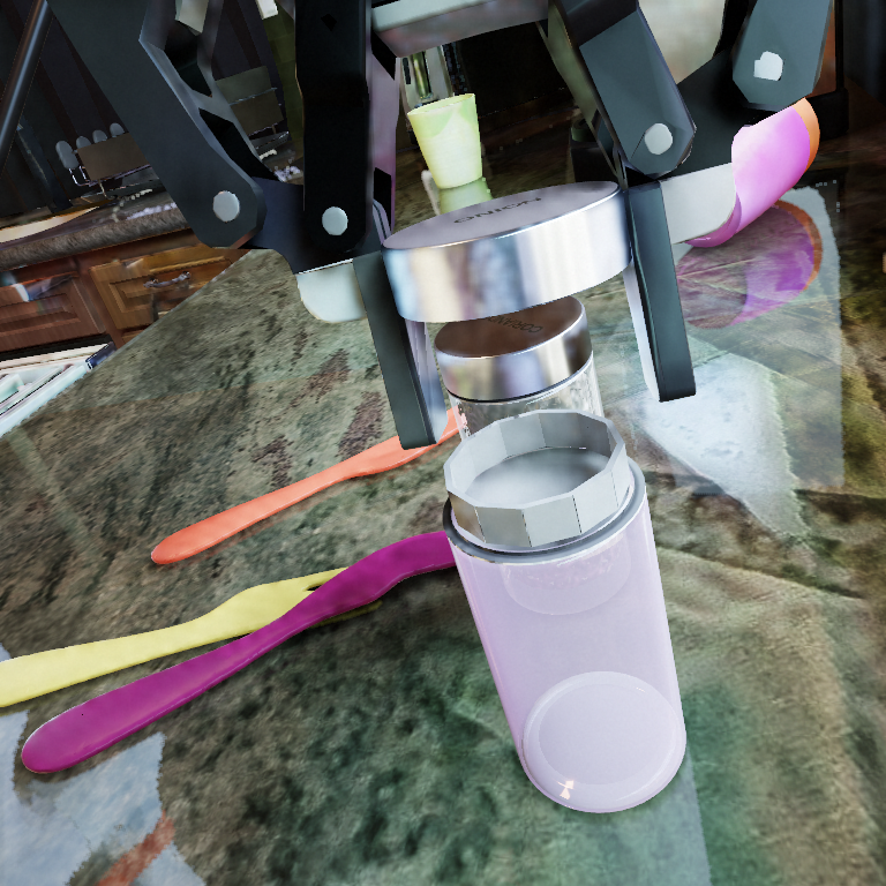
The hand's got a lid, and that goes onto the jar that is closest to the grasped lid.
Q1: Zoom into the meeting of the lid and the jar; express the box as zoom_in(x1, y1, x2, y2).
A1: zoom_in(270, 60, 750, 540)
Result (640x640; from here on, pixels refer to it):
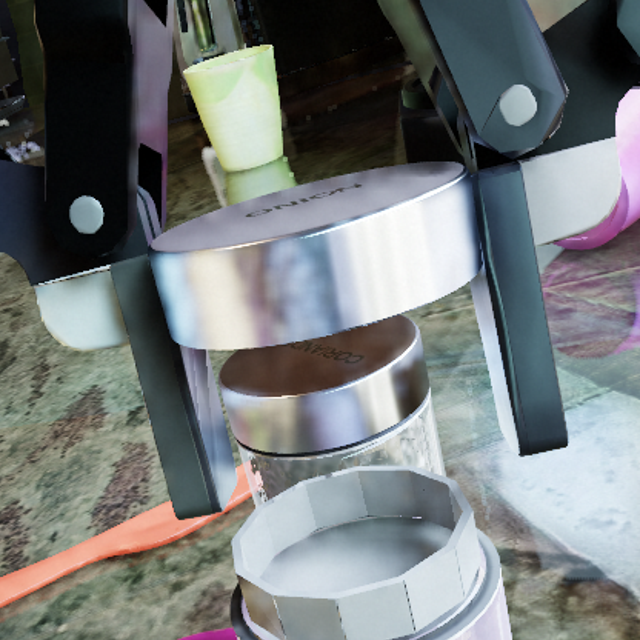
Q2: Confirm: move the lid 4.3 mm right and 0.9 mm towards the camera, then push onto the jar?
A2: No. That move goes the wrong way. Swing the lid's back end 6° towards the camera, pivoting on its leading end. Shift the lid 4.3 mm left and 0.9 mm towards the camera. Then slide it straight on.
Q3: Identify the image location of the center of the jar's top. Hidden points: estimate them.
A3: (347, 525)
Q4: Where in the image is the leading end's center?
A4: (323, 295)
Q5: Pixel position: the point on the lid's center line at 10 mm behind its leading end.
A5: (307, 222)
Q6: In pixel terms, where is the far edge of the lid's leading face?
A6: (313, 266)
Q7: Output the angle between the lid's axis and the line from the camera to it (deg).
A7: 77°
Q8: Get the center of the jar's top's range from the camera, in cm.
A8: 15.9 cm
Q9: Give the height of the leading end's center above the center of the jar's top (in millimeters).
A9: 36.2 mm
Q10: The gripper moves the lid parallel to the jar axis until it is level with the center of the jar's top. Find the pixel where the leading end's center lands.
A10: (374, 516)
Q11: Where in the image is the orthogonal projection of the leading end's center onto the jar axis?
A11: (293, 305)
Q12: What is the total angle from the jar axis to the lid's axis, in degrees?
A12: 6°
